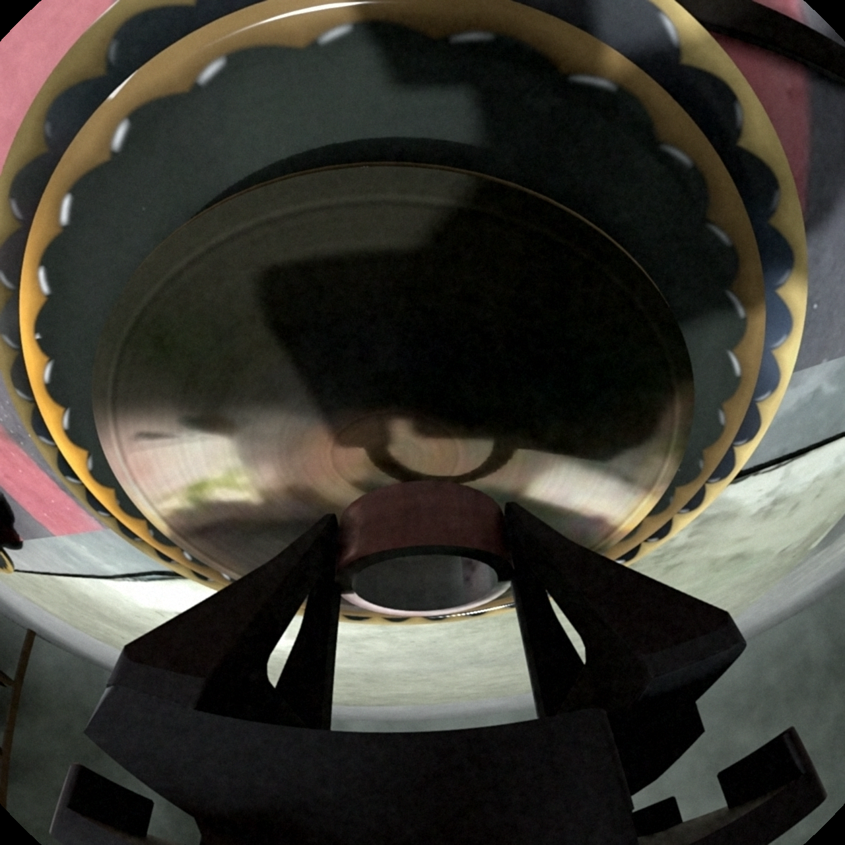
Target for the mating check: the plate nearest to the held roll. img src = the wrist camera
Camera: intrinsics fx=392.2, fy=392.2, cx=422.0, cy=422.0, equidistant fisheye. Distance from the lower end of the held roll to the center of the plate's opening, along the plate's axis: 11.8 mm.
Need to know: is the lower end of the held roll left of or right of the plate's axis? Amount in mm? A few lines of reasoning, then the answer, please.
Leading end at (422, 531), plate at (391, 516)
Gap along the axis ≈ 11.8 mm
Pushed straight in, it lands at (421, 501)
Its miss has a component of 29.4 px right
Scale that way ≈ 2.93 px/mm
Offset = 29.4 / 2.93 = 10.0 mm
Answer: right, 10.0 mm
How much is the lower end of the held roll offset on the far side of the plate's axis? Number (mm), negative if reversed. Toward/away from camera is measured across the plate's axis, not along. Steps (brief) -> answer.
Leading end at (422, 531), plate at (391, 516)
Gap along the axis ≈ 11.8 mm
Pushed straight in, it lands at (421, 501)
Its miss has a component of 15.0 px toward the camera
Scale that way ≈ 1.61 px/mm
Offset = 15.0 / 1.61 = 9.3 mm
Answer: -9.3
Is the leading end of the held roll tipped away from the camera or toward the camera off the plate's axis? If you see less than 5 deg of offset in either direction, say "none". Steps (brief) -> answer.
If it were straight, the held roll would be seen about 60° from end-on
It's seen about 59° from end-on
Its rear end leans 60 - 59 = 1° toward the camera, so its leading end points away from the camera
Answer: none
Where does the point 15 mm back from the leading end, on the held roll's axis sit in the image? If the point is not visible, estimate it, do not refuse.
(424, 574)
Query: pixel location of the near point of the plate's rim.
(379, 202)
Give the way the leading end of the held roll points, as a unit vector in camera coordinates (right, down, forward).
[-0.04, -0.68, 0.73]
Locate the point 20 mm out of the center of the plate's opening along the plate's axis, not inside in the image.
(391, 567)
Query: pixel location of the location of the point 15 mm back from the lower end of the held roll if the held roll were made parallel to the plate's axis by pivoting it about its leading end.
(423, 574)
